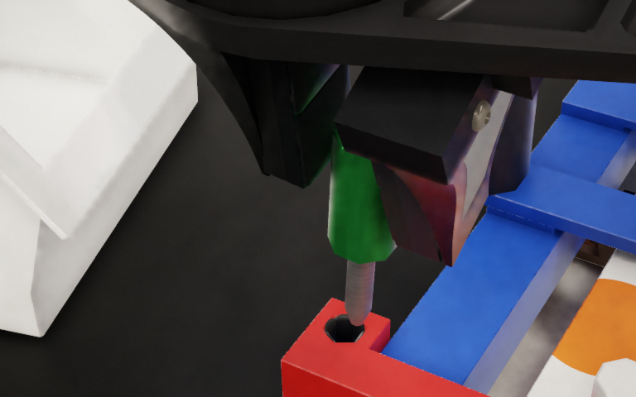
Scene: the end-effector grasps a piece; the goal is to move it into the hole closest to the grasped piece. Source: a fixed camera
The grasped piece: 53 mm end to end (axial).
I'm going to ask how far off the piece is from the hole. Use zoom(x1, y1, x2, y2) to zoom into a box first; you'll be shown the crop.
zoom(250, 147, 500, 397)
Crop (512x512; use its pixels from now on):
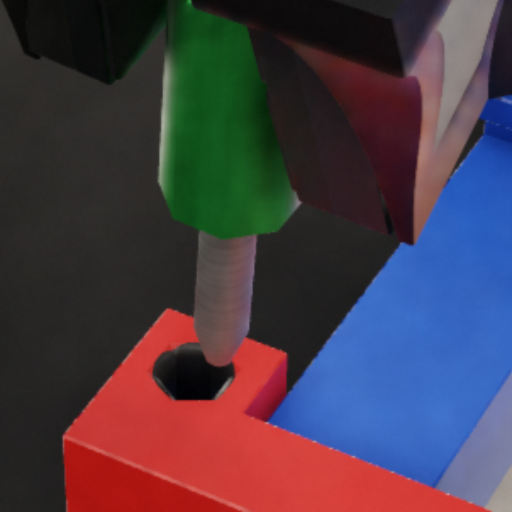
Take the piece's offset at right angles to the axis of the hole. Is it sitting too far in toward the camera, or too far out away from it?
Too far in toward the camera
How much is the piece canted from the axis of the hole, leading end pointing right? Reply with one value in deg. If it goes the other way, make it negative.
-3
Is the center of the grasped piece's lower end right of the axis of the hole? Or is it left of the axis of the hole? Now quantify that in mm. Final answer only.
Right, 2.7 mm
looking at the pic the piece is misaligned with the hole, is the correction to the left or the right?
to the left
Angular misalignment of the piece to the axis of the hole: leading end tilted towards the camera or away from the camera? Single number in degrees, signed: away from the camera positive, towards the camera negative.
2
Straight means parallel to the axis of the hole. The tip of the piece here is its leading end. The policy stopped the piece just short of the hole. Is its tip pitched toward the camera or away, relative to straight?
Its tip is pitched away from the camera.
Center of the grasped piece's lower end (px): (218,358)
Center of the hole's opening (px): (194,370)
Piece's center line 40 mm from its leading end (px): (239,76)
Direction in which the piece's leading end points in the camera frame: [-0.03, 0.76, 0.64]
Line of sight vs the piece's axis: 44 deg
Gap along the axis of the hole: 9.7 mm
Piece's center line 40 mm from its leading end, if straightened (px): (219,67)
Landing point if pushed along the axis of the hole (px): (218,421)
